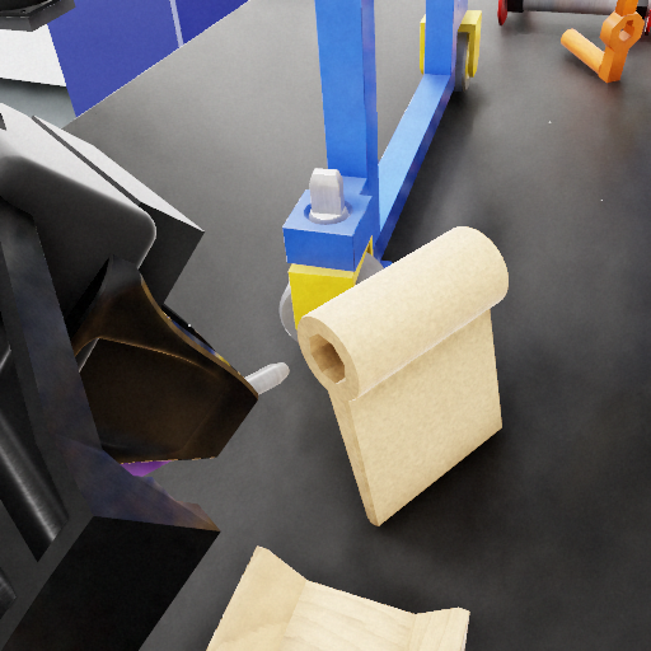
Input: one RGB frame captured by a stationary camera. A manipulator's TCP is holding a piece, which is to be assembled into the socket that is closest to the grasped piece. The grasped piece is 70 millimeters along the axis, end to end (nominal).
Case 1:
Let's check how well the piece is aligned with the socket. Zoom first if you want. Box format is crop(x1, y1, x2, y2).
crop(240, 270, 400, 430)
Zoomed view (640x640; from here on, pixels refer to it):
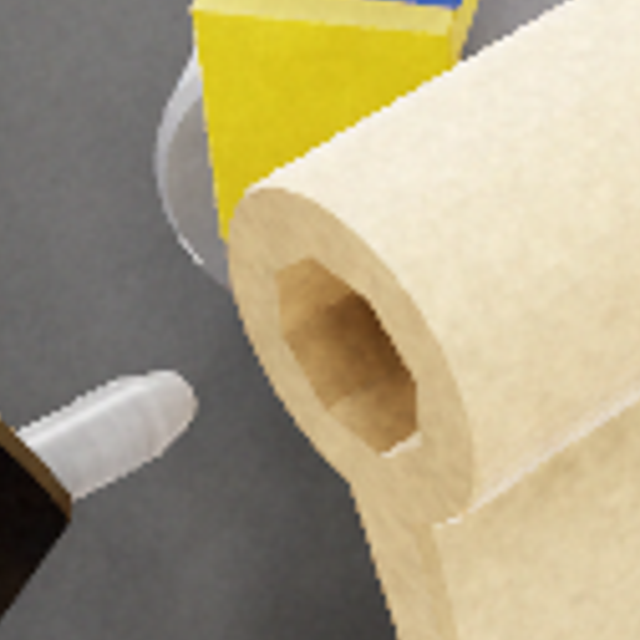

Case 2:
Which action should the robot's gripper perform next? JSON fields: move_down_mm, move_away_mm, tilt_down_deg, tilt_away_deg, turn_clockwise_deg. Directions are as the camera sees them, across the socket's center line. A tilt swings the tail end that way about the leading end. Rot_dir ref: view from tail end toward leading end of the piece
{"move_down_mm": 3.9, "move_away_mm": -7.1, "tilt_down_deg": 4, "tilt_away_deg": 2, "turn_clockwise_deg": 0}
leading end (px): [182, 394]
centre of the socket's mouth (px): [346, 357]
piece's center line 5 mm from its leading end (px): [125, 424]
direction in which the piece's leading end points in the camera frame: [0.78, -0.40, 0.48]

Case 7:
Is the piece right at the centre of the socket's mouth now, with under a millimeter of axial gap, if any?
no
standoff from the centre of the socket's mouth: 9 mm
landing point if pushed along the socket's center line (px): [281, 332]
